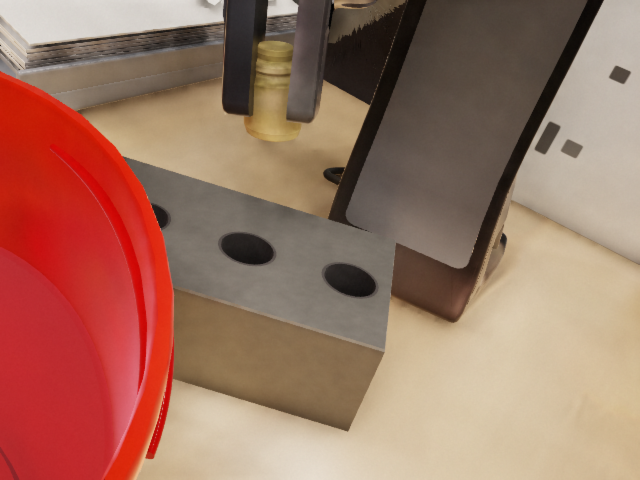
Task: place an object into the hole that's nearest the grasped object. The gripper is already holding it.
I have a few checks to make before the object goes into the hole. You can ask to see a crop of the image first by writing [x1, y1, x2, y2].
[90, 0, 450, 360]
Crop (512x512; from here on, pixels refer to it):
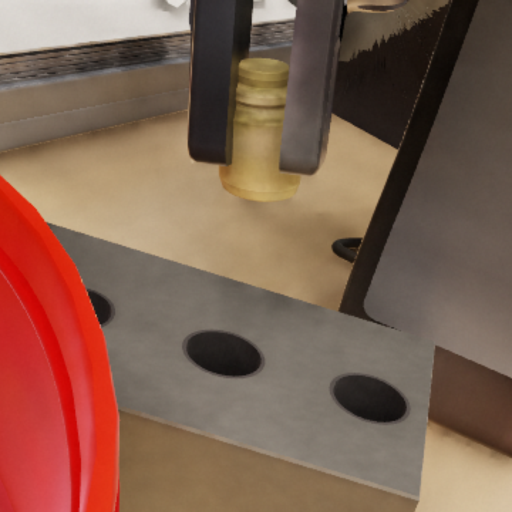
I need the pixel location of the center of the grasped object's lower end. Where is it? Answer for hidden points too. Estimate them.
[259, 188]
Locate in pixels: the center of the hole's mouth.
[223, 353]
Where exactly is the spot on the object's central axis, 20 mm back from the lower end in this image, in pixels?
[264, 76]
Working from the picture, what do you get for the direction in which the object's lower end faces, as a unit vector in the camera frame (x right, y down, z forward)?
[-0.08, 0.83, 0.54]
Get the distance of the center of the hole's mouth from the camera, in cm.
17.3 cm
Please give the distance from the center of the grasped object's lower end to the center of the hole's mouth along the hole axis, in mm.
35.6 mm
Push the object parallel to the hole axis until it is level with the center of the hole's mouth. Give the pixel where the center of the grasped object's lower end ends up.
[224, 343]
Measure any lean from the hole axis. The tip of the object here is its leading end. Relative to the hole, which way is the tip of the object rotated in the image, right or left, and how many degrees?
Right, 10 degrees
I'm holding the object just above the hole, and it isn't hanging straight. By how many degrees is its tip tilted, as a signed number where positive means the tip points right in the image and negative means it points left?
10°
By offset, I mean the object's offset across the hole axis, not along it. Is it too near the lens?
No
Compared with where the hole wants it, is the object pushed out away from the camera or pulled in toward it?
Pushed out
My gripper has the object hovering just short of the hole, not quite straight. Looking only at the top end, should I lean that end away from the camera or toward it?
Toward the camera.
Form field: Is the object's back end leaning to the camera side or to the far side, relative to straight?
The back end leans 3° to the far side.
